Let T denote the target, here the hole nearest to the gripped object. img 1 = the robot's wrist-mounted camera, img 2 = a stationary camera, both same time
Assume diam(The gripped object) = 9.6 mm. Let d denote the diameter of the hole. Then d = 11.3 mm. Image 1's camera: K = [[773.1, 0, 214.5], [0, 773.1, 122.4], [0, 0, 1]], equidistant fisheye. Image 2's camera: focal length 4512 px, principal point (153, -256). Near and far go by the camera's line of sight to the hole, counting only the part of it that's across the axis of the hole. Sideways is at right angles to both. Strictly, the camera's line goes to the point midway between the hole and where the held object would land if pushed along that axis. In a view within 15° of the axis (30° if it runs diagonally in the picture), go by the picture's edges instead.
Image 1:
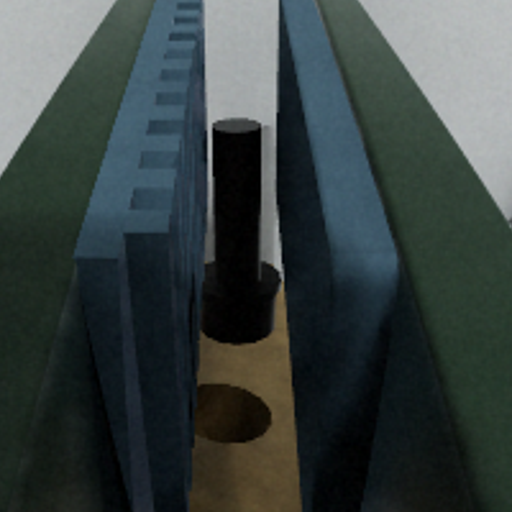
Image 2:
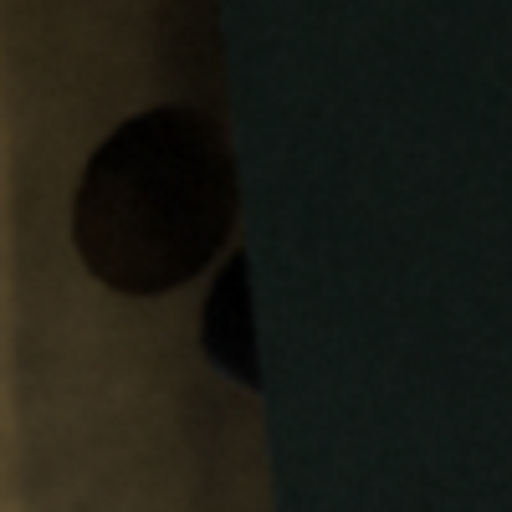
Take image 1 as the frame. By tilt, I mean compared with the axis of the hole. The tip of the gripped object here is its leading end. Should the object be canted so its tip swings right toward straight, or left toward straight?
Left
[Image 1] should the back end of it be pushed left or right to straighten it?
right
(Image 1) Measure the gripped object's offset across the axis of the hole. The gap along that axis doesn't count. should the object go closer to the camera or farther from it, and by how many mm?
closer to the camera, 2.5 mm
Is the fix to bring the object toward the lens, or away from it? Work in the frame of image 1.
Toward the lens, 2.5 mm.
